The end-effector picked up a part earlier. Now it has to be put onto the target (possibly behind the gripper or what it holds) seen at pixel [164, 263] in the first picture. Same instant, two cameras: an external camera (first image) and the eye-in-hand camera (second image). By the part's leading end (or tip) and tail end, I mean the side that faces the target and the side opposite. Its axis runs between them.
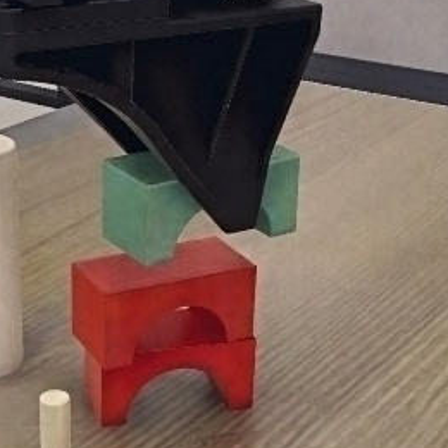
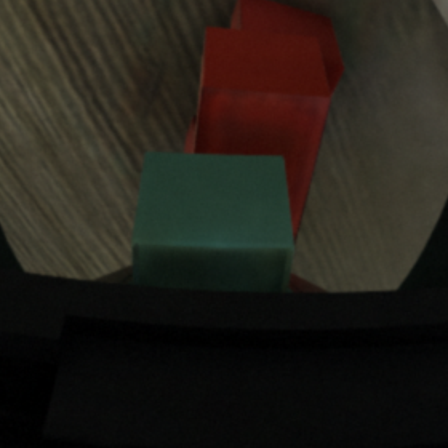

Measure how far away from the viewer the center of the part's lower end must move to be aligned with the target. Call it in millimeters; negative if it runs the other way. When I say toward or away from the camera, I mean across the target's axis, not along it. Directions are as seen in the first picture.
3.3
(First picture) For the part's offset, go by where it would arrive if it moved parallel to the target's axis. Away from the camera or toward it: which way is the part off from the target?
toward
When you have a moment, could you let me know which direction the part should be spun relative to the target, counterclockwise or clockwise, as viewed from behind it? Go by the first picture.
Clockwise
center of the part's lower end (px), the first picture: (199, 234)
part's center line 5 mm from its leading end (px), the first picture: (200, 221)
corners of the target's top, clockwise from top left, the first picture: (69, 261), (217, 234), (260, 265), (105, 295)
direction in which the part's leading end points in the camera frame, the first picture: [0.01, 0.90, 0.43]
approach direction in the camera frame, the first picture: [-0.01, 0.90, 0.44]
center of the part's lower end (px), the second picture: (209, 247)
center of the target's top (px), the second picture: (249, 190)
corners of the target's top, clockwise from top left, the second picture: (200, 86), (333, 97), (289, 270), (179, 263)
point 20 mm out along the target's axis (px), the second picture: (251, 248)
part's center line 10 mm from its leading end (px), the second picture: (209, 278)
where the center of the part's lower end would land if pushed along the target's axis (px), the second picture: (211, 212)
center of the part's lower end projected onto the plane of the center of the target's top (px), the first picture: (198, 268)
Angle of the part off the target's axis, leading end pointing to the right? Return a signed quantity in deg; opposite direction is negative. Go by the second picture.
-1
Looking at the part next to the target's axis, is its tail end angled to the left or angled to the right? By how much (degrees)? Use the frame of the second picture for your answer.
1 degree right
